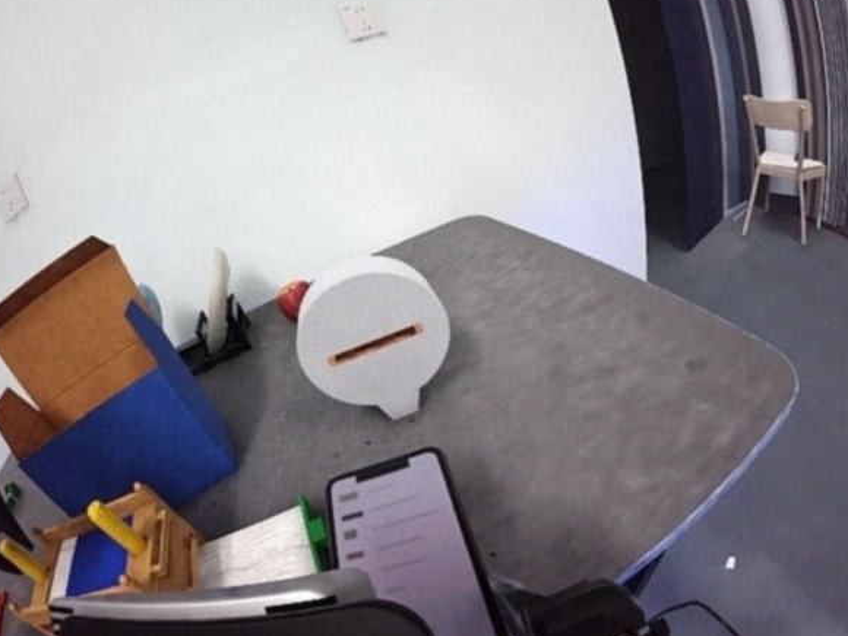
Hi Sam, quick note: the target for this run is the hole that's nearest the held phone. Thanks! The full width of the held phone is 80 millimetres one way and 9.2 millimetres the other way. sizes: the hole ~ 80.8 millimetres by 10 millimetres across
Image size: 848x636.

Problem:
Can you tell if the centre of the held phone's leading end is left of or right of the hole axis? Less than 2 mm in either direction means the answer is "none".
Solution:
Left
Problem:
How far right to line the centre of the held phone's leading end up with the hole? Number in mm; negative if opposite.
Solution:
+15
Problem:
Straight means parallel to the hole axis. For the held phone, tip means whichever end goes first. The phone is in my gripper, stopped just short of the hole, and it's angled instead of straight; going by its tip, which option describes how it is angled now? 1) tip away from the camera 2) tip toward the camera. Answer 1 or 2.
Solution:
2
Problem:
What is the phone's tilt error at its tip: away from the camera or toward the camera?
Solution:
The tip is off by 5° toward the camera.
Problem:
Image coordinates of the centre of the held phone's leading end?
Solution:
(382, 464)
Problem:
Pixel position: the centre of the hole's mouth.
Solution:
(375, 345)
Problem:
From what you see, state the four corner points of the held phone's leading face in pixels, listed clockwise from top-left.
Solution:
(330, 476), (432, 443), (435, 450), (335, 482)
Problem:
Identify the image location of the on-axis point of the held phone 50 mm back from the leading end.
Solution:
(396, 532)
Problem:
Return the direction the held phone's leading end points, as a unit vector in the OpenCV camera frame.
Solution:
[-0.19, -0.53, 0.82]
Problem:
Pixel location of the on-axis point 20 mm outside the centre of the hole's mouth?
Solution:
(378, 356)
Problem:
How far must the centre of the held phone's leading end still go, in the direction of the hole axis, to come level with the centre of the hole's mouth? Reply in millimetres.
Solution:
Can't tell exactly from this far: roughly 125 to 163 mm. A closer look would settle it.
